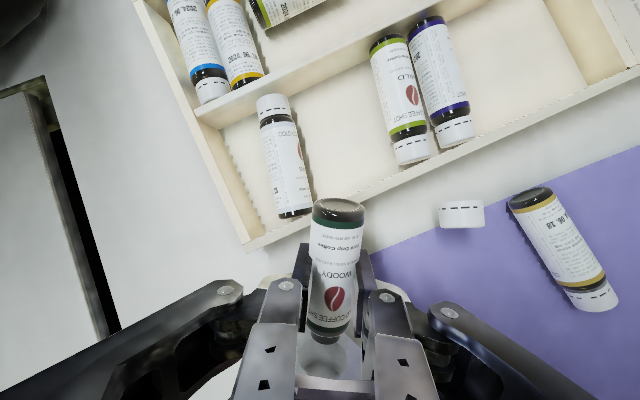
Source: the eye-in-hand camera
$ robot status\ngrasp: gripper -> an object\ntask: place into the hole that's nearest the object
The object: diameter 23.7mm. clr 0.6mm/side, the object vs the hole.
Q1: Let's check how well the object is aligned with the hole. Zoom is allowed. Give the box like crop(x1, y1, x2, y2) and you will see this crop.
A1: crop(150, 80, 470, 400)
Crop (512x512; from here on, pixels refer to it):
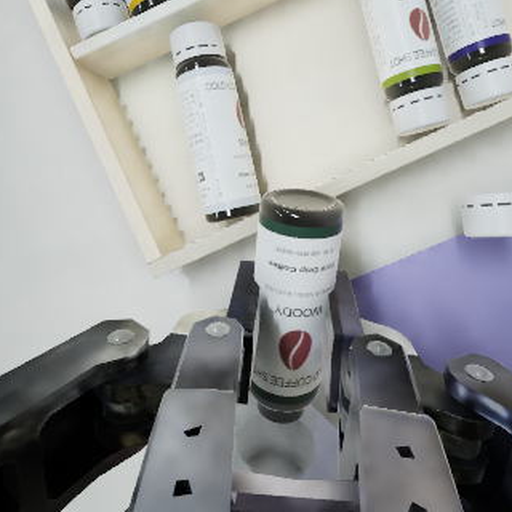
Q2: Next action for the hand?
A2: Tilt the object's tail end 2 degrees away from the viewer, pivoting on its leading end. Move the object 6.4 mm toward the viewer. Then push it straight in.
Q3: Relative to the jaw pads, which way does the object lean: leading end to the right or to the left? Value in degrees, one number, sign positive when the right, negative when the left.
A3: -1
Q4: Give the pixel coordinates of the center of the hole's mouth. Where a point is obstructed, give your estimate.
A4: (276, 442)
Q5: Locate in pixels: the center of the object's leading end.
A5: (280, 403)
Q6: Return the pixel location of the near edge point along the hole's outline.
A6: (272, 478)
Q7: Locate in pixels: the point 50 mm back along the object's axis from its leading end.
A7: (295, 264)
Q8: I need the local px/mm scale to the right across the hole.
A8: 3.2
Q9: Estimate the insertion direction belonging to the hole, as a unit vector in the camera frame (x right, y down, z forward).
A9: [-0.09, 0.96, 0.25]
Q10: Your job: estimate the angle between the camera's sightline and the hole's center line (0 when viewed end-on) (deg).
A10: 44 degrees
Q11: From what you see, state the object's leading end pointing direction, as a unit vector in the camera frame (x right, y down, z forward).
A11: [-0.08, 0.95, 0.29]
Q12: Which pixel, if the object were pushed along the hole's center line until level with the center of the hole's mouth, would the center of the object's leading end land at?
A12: (278, 426)
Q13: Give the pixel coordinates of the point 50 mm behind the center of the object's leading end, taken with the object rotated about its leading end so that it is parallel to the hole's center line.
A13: (296, 261)
